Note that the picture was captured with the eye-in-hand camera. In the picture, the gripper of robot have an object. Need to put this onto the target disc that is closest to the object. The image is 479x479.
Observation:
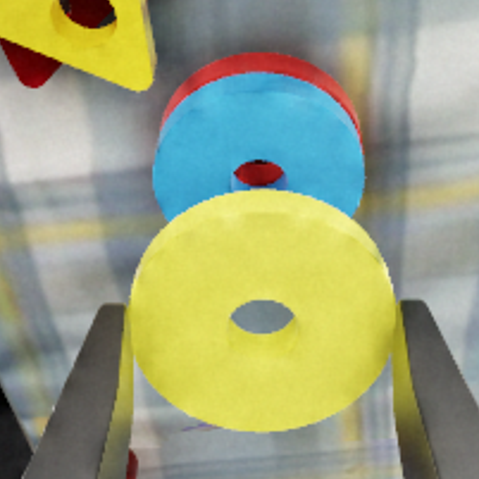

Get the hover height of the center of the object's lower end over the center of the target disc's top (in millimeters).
38 mm
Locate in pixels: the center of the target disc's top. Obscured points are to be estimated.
[259, 184]
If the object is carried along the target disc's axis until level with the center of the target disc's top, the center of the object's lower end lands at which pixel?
[259, 173]
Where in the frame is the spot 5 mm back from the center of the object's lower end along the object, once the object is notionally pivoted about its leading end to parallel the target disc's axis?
[262, 325]
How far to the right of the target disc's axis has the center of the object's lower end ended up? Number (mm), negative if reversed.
0
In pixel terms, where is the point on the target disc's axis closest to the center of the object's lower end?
[261, 316]
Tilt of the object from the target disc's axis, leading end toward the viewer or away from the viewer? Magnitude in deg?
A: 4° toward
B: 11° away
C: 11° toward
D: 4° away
B
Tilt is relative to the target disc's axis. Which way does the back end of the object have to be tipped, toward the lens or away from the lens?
Away from the lens
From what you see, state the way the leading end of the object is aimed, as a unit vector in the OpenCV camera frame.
[-0.01, -0.50, 0.87]
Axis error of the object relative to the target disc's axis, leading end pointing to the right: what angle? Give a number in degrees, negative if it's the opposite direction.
0
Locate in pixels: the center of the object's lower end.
[261, 304]
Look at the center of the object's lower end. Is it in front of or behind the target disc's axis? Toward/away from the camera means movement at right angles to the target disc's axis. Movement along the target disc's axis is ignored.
In front
